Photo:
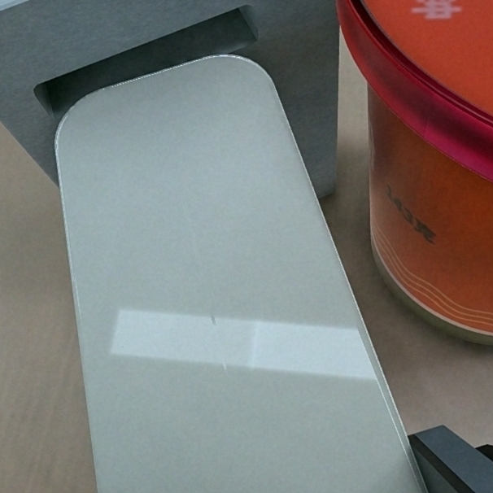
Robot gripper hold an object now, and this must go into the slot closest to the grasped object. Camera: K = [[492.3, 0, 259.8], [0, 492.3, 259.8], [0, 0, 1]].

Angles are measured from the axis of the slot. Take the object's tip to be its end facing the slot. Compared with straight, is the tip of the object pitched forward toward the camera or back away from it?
The tip is pitched forward toward the camera.

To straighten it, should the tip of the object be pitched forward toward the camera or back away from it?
The tip should be pitched back away from the camera.

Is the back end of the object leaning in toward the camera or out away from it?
away

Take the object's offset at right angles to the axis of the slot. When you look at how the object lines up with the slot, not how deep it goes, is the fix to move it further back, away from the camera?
No

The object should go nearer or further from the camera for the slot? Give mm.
Nearer, 1.7 mm.

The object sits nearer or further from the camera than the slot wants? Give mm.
Further, 1.7 mm.

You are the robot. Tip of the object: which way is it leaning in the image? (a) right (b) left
a

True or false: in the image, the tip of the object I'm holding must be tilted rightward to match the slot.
False
